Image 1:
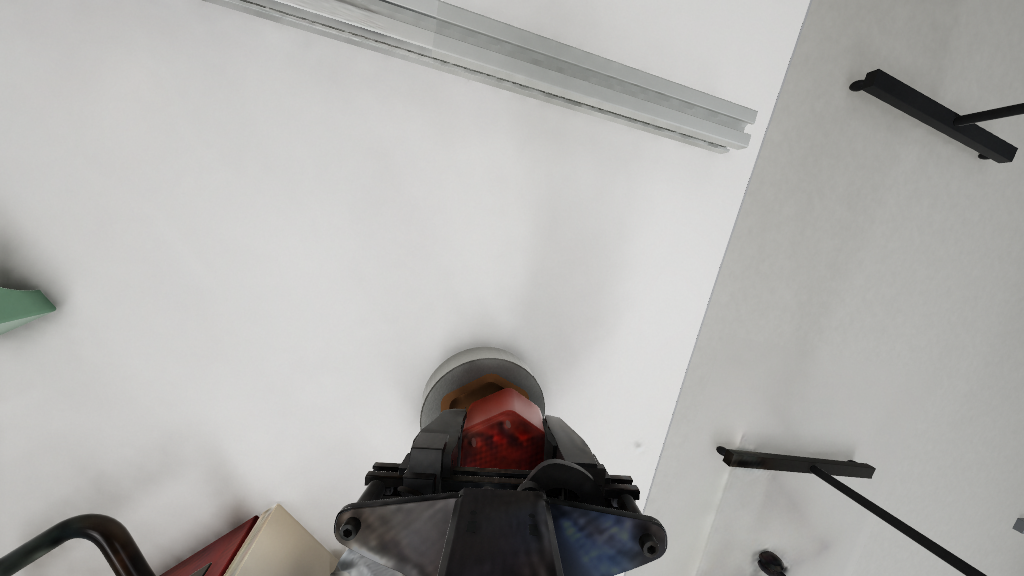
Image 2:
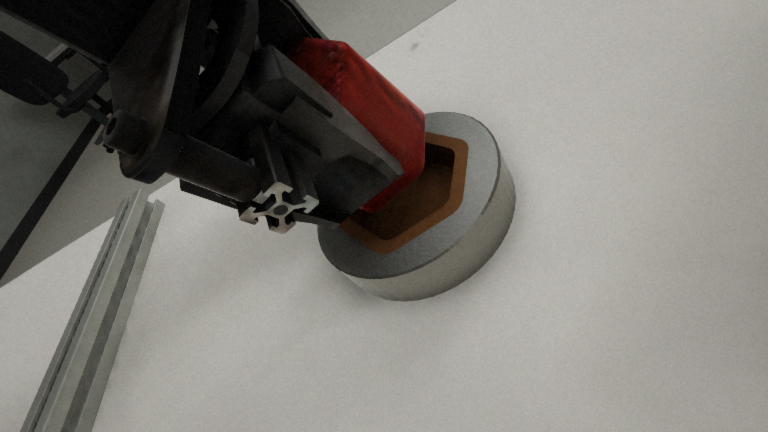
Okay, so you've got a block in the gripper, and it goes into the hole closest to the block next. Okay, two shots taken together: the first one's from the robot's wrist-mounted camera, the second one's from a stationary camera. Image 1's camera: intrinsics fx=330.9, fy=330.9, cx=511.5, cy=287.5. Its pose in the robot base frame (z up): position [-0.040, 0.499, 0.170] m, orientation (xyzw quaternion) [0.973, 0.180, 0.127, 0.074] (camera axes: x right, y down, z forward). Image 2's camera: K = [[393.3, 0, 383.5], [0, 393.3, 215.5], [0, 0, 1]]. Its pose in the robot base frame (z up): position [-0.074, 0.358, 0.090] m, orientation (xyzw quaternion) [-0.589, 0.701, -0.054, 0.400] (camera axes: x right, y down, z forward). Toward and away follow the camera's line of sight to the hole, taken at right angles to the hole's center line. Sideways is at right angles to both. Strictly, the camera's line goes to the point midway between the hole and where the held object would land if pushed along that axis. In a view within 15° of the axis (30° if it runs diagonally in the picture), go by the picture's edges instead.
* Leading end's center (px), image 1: (503, 425)
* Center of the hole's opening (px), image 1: (485, 417)
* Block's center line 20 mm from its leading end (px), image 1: (503, 441)
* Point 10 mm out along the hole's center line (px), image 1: (487, 428)
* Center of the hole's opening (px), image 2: (398, 185)
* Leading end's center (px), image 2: (379, 155)
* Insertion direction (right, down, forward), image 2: [0.50, 0.55, 0.67]
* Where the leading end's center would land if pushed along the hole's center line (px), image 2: (391, 171)
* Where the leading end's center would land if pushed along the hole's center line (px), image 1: (500, 416)

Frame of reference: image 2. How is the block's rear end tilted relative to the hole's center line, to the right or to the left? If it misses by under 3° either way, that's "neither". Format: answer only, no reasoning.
Left

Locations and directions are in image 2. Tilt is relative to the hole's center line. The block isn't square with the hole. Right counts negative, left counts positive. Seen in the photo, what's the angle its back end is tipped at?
14°

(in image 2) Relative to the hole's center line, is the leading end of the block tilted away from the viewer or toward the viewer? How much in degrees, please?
Away, 11°

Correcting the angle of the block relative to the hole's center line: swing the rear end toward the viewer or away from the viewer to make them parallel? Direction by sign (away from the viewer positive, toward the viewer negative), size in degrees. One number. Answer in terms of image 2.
11

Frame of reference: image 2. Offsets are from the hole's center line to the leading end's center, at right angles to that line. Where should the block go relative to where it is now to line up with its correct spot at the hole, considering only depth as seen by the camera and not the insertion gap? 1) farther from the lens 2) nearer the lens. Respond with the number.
2

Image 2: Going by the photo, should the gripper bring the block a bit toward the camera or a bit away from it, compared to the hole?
A bit toward the camera, 9 mm.

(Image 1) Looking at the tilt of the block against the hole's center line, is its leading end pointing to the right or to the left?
Right

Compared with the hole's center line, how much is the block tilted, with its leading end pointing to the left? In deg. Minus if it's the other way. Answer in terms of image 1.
-8
